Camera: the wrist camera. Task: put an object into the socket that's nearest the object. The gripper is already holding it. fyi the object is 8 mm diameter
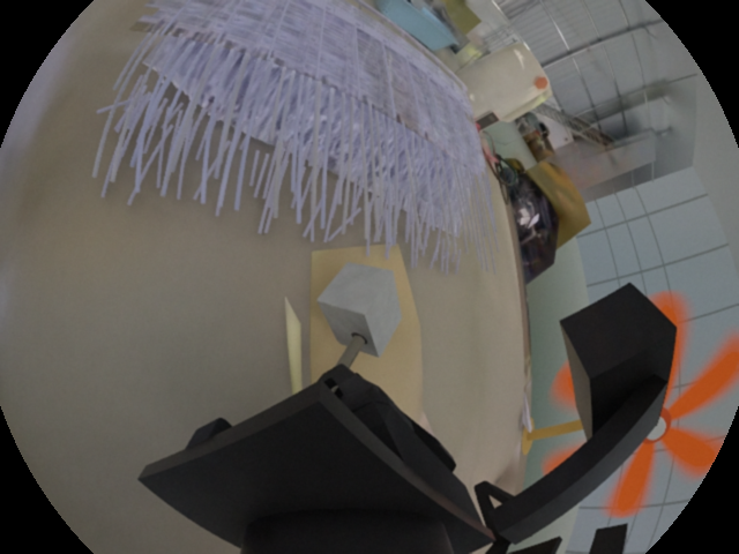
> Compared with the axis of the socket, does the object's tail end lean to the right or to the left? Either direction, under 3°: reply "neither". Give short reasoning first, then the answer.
Leading end at (359, 339)
10 mm back along its center line: (352, 351)
If it were straight, that would be at (351, 351)
The difference has a component of 0.2 px to the right
At about 1.63 px/mm, that's 0.2 / 1.63 = 0.1 mm
Its tail end leans asin(0.1 / 10) = 1° that way, so its leading end points to the left
Answer: neither
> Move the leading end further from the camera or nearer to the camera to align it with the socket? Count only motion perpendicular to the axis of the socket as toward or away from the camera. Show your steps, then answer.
Leading end at (359, 339), socket at (359, 338)
Gap along the axis ≈ 3.4 mm
Pushed straight in, it lands at (362, 335)
Its miss has a component of 4.3 px nearer to the camera
Scale that way ≈ 0.65 px/mm
Offset = 4.3 / 0.65 = 6.6 mm
Answer: Further
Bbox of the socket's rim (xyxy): [352, 333, 366, 343]
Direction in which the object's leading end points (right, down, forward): [0.43, -0.61, 0.66]
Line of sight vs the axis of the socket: 65°
